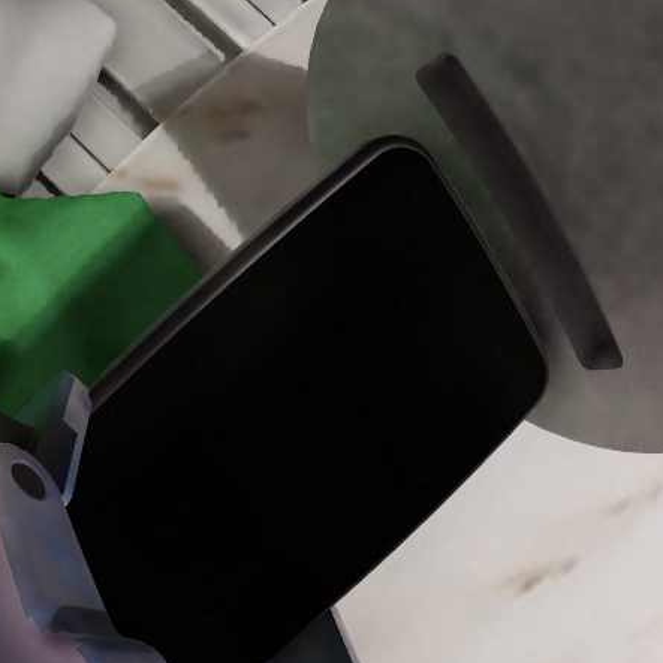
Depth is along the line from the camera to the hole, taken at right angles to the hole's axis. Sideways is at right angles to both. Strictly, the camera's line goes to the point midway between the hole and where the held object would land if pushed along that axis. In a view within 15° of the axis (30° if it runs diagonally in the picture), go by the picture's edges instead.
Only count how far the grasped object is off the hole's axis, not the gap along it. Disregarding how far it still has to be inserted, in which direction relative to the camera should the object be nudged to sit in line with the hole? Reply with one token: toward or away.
toward
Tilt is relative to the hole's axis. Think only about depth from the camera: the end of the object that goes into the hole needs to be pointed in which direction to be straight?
Away from the camera
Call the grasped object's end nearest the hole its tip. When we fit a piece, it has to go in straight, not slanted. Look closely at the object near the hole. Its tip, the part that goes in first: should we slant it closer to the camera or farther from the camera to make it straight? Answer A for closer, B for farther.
B
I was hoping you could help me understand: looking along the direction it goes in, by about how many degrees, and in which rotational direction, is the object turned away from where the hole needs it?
10° clockwise
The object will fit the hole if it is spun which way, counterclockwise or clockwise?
counterclockwise
